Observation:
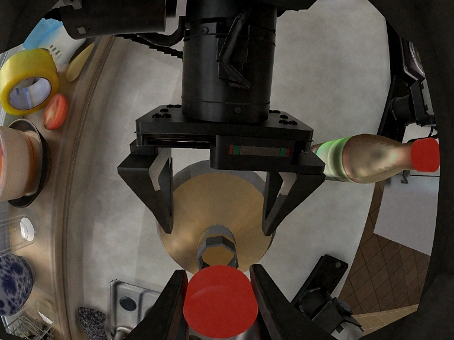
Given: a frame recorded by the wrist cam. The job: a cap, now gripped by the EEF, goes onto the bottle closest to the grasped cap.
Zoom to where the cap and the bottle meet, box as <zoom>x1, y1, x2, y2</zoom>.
<zoom>180, 210, 310, 340</zoom>
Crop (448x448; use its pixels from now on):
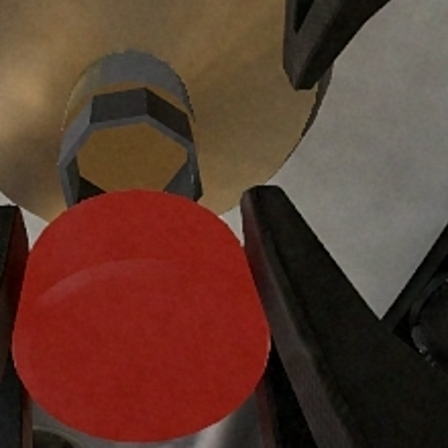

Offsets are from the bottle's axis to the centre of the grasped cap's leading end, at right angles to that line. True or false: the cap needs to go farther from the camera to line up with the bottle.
False

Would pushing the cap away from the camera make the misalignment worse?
Yes

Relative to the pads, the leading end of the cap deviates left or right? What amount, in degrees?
0 deg

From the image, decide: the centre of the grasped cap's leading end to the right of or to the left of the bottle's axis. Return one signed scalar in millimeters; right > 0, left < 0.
0.3
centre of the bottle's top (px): (131, 181)
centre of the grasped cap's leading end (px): (136, 279)
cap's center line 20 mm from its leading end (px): (142, 362)
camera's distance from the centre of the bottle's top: 13.7 cm
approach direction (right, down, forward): [-0.05, -0.01, 1.00]
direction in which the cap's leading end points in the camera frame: [-0.06, -0.01, 1.00]
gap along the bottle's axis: 29.3 mm
